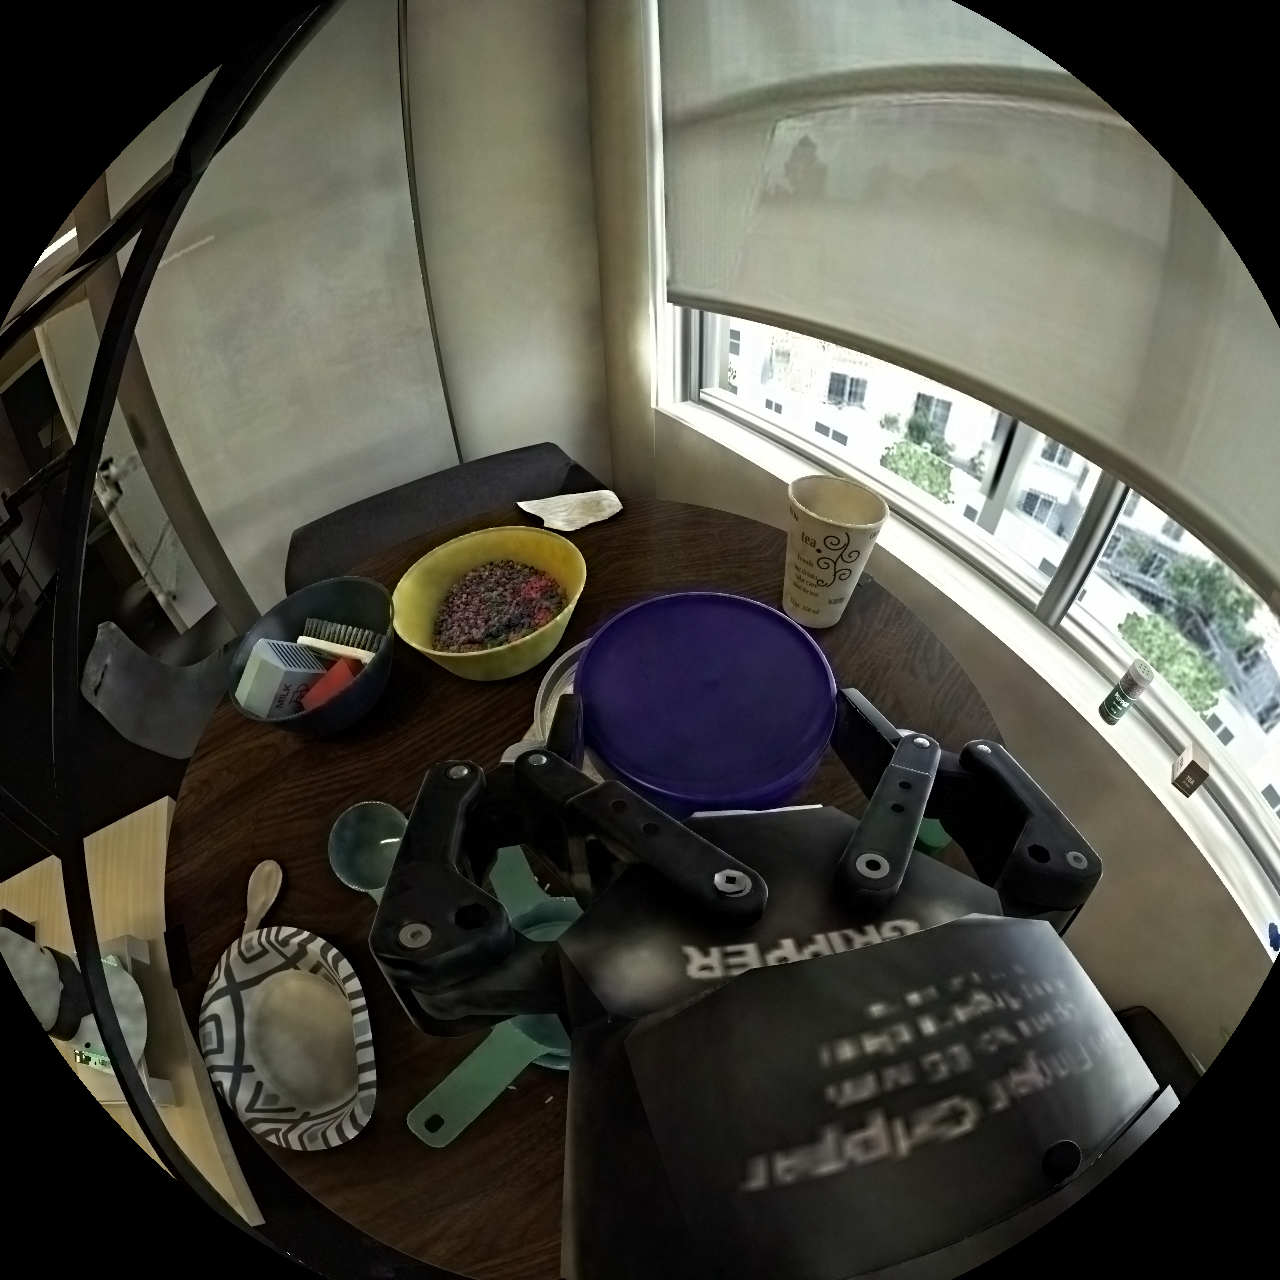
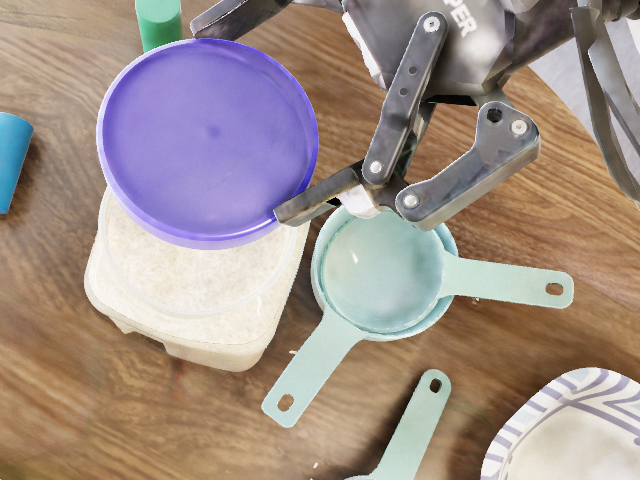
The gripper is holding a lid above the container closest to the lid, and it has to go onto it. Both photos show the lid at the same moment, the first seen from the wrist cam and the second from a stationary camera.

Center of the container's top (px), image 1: (639, 701)
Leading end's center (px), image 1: (705, 705)
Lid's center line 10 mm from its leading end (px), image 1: (708, 688)
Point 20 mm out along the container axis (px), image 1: (638, 668)
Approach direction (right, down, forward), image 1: [0.02, 0.70, 0.71]
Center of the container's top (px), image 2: (200, 218)
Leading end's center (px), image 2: (209, 147)
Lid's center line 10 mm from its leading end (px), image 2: (209, 138)
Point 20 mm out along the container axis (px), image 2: (198, 204)
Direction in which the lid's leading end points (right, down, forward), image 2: [-0.15, 0.27, 0.95]
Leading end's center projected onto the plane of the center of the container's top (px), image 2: (210, 160)
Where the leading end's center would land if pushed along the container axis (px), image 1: (702, 728)
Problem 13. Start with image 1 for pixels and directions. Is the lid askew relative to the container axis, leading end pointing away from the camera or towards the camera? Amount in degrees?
1° away
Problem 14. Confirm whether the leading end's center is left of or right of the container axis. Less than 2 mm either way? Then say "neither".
Right
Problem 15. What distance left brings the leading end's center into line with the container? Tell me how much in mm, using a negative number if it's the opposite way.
+25.7
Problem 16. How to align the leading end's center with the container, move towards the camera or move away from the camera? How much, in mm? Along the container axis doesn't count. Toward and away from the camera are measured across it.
12.2 mm away
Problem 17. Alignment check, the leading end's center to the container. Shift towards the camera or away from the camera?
Away
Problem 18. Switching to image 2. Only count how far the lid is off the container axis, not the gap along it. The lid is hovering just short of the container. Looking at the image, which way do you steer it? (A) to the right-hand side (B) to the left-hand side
B
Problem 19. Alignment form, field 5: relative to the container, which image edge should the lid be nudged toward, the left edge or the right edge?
Left edge
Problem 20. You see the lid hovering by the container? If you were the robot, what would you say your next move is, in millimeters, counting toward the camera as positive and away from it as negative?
+27.6 mm
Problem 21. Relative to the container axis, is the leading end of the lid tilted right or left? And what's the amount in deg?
1° left
